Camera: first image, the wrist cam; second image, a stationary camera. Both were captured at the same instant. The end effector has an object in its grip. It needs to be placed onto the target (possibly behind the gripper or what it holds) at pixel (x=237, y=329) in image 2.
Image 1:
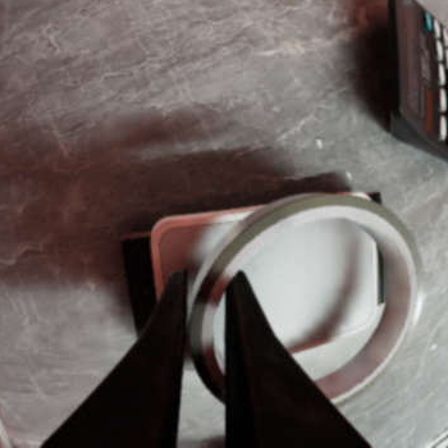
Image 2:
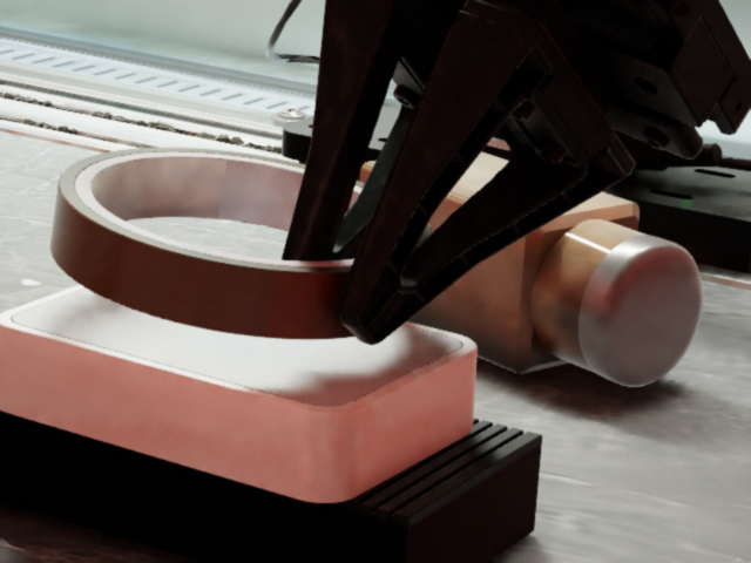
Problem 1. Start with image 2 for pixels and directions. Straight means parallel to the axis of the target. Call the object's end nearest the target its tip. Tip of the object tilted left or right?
Left

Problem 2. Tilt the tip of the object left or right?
Right

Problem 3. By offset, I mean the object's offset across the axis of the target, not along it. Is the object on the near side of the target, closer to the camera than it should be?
No

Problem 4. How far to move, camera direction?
8.4 mm toward the camera.

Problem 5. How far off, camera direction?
8.4 mm too far from the camera.

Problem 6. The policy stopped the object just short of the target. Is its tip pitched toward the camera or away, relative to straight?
Its tip is pitched away from the camera.

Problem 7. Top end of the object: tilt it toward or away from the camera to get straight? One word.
away

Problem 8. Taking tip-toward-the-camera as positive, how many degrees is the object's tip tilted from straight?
-2 degrees

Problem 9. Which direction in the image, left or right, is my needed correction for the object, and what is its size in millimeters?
Right, 0.6 mm
